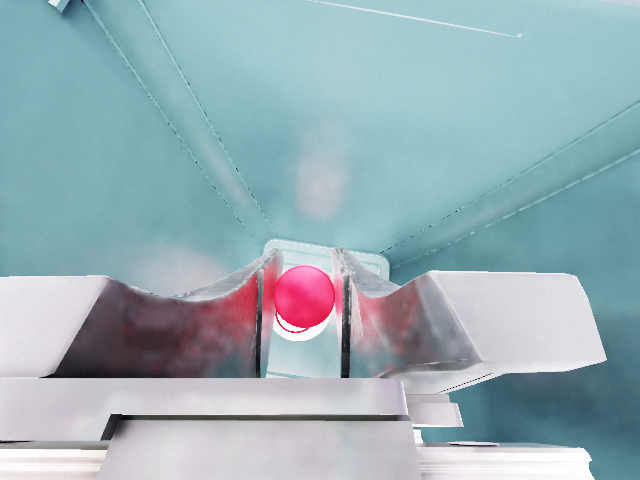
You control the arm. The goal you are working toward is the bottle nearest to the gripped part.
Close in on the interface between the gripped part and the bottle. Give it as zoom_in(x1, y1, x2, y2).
zoom_in(230, 220, 370, 360)
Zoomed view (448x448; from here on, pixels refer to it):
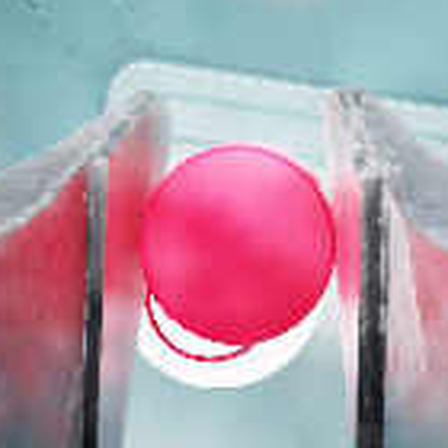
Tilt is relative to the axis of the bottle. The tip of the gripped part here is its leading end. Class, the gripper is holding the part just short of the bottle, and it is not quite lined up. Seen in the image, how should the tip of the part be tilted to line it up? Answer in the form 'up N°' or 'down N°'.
down 8°
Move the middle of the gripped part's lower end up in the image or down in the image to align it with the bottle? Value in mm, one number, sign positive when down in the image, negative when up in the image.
+12
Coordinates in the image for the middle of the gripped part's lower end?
(244, 233)
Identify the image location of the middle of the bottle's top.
(210, 294)
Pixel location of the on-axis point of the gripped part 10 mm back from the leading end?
(238, 242)
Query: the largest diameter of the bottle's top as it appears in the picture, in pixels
123 px
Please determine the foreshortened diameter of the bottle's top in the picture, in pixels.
117 px
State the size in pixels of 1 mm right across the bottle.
4.8
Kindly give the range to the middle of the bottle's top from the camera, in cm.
17.2 cm
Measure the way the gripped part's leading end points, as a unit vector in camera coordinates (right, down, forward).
[0.03, 0.07, 1.00]
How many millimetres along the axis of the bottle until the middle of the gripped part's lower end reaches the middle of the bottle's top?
Can't tell exactly from nearly end-on: roughly 31 to 49 mm. A look from the side would help.
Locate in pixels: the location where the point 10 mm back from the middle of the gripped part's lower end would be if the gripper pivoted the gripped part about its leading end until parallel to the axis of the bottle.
(243, 233)
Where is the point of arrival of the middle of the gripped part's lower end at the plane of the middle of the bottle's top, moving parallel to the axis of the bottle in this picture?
(244, 234)
